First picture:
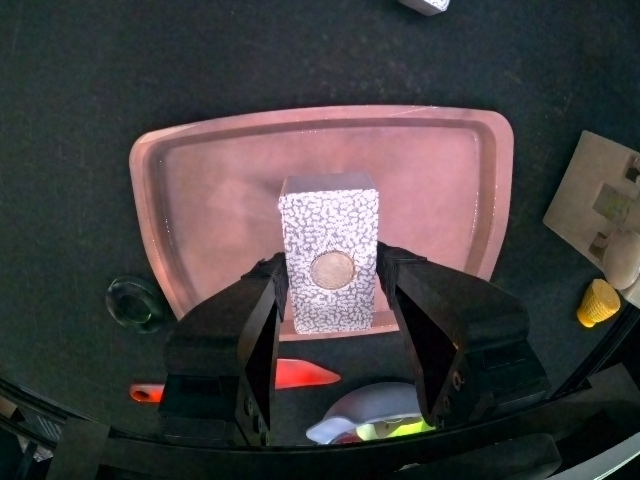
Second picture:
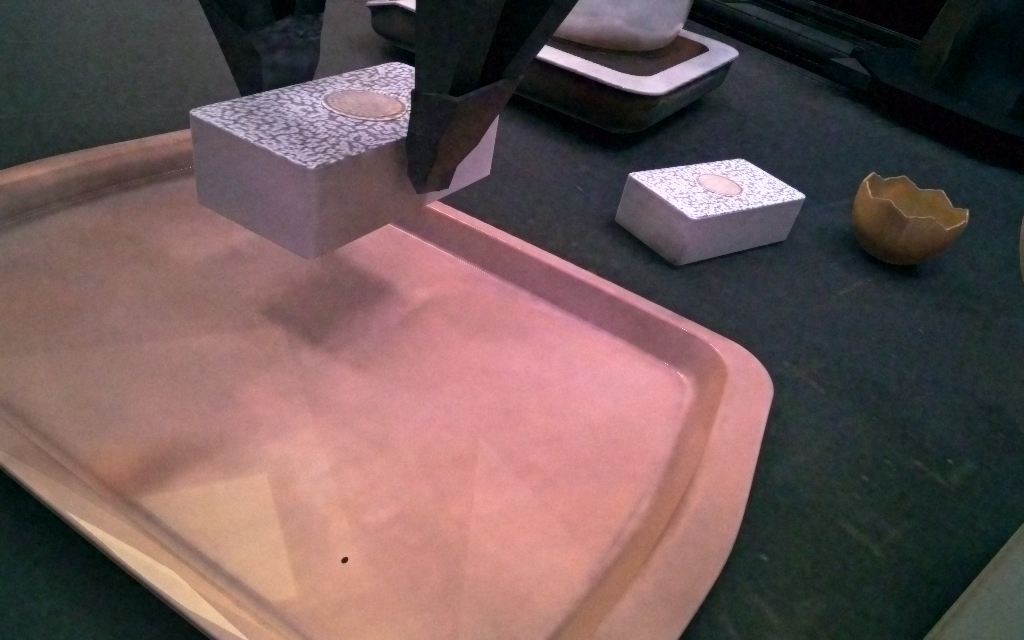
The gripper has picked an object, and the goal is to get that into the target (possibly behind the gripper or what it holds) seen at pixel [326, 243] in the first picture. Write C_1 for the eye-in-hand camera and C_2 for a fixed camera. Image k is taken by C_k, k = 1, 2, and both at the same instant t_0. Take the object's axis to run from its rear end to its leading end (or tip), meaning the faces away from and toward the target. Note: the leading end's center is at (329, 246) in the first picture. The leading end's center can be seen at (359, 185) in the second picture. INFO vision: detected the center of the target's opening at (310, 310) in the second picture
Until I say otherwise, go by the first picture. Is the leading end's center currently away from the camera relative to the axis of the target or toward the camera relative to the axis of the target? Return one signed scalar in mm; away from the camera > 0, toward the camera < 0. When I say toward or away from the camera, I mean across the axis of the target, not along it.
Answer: -16
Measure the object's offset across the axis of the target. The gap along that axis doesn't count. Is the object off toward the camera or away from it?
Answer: toward
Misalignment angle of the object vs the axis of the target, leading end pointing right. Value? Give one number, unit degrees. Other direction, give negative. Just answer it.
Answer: 2
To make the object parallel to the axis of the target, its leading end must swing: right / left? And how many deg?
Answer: left, 2 degrees
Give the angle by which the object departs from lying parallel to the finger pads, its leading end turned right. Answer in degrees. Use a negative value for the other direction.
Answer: 1
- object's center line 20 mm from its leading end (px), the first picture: (332, 270)
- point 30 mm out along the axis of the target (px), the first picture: (330, 272)
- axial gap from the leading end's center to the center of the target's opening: 31 mm
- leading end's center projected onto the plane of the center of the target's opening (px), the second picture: (351, 287)
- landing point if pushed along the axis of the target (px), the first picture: (324, 217)
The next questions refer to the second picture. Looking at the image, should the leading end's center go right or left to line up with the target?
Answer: left
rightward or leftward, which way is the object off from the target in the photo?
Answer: rightward
